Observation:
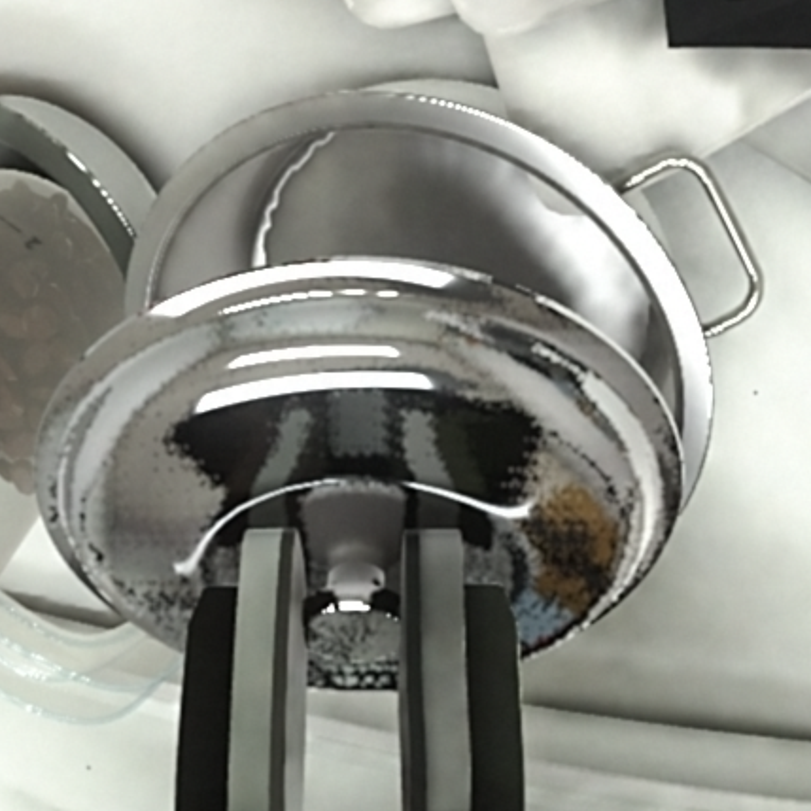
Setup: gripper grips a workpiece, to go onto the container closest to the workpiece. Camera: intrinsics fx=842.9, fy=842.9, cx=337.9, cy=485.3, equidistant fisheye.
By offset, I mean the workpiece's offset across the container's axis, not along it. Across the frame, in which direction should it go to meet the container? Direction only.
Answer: left
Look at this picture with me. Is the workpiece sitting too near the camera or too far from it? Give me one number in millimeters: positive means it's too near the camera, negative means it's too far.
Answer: -8 mm
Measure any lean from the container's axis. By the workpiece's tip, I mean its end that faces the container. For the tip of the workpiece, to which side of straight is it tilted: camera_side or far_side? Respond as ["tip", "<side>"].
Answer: ["tip", "camera_side"]
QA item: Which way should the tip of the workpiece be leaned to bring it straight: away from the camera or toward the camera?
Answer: The tip should be leaned 2° away from the camera.
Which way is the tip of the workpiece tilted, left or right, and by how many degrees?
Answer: Left, 20 degrees
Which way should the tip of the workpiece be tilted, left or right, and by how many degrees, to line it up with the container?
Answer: Right, 20 degrees
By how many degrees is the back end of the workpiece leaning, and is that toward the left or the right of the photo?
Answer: 20°, toward the right.
